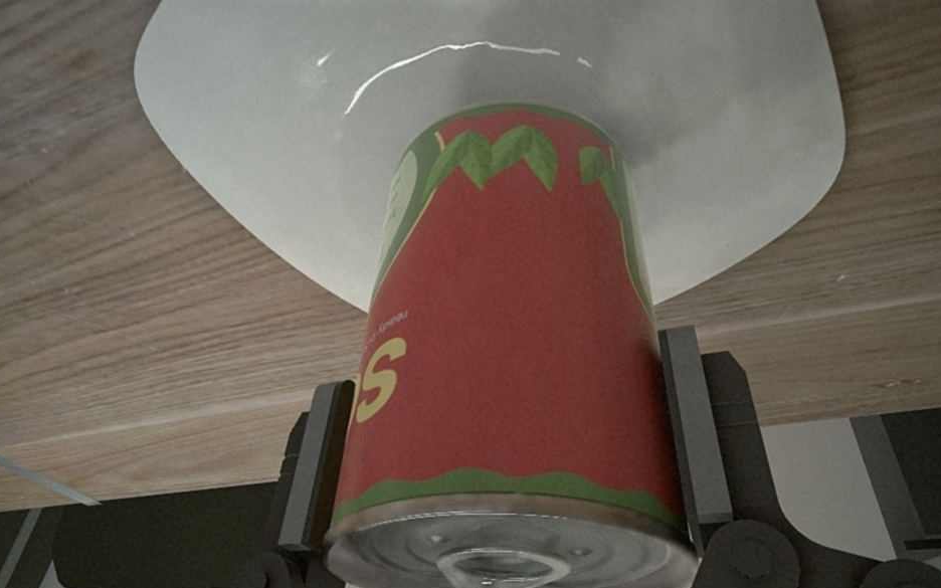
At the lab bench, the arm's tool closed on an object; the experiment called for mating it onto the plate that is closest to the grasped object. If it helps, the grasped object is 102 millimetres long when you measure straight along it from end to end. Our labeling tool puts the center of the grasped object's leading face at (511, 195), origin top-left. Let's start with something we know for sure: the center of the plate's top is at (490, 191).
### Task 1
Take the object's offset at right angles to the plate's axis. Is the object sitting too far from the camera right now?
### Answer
No
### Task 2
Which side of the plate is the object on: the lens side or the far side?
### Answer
the lens side
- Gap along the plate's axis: 28.9 mm
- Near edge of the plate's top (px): (496, 23)
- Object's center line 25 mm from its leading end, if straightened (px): (508, 260)
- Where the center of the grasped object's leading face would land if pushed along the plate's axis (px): (513, 132)
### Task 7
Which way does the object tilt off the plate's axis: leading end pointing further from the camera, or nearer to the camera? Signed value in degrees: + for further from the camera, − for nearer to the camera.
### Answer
-1.5
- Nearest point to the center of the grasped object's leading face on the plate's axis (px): (486, 253)
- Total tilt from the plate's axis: 1.8 deg
